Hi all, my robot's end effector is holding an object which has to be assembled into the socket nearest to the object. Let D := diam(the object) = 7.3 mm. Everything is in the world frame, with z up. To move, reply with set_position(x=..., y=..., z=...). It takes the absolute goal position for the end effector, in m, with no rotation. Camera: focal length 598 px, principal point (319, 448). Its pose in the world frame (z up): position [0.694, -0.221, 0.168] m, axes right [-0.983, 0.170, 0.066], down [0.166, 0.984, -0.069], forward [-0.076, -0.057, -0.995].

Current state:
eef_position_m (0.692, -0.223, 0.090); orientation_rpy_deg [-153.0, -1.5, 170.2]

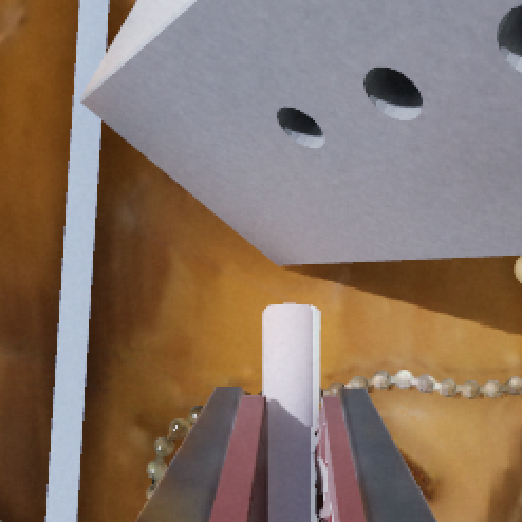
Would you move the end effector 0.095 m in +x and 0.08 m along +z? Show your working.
Now at (0.692, -0.223, 0.090)
Move by (0.095, 0.000, 0.080)
x: 0.692 + 0.095 = 0.787
y: -0.223 + 0.000 = -0.223
z: 0.090 + 0.080 = 0.170
Final answer: set_position(x=0.787, y=-0.223, z=0.170)
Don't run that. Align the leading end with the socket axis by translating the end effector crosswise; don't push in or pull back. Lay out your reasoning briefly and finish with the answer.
Now at (0.692, -0.223, 0.090)
Move by (0.002, -0.001, -0.004)
x: 0.692 + 0.002 = 0.694
y: -0.223 - 0.001 = -0.224
z: 0.090 - 0.004 = 0.086
Final answer: set_position(x=0.694, y=-0.224, z=0.086)
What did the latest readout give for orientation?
[-153.0, -1.5, 170.2]
